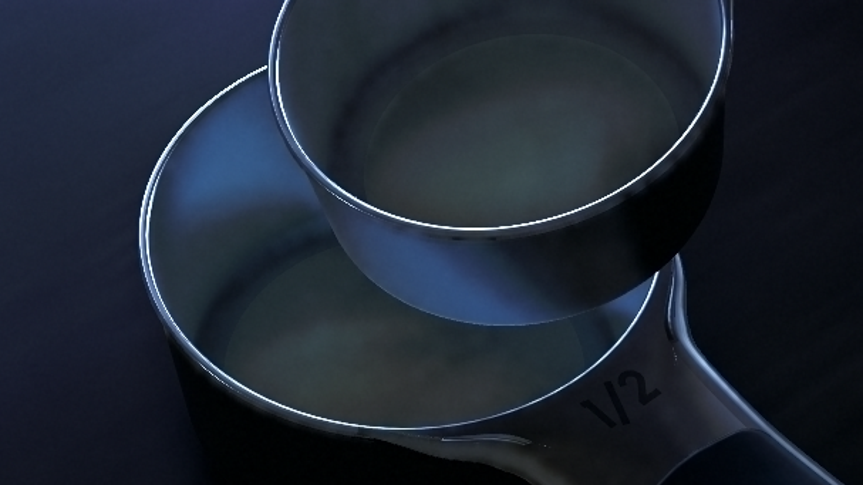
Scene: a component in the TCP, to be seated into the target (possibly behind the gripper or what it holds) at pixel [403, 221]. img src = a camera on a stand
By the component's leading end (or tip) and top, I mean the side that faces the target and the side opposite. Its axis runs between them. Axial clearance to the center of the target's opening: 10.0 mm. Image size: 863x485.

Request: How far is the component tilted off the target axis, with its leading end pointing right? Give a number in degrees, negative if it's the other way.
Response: 9

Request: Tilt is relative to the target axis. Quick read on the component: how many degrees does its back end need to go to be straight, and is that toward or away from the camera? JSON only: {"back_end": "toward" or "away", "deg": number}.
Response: {"back_end": "away", "deg": 7}

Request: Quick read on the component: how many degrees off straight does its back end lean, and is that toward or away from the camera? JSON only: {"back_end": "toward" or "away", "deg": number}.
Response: {"back_end": "toward", "deg": 7}

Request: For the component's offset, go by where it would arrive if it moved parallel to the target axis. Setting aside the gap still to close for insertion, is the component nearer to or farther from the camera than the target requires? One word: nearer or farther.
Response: farther

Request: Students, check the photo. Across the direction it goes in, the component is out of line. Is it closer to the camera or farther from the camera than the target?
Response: Farther

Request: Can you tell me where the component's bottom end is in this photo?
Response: (521, 162)

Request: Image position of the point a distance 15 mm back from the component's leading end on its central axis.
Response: (506, 94)

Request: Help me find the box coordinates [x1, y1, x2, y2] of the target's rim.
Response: [149, 44, 659, 423]

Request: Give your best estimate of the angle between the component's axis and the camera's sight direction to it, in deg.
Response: 37

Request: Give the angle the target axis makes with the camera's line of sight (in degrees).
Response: 42

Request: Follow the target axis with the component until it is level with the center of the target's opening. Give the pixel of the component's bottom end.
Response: (518, 212)
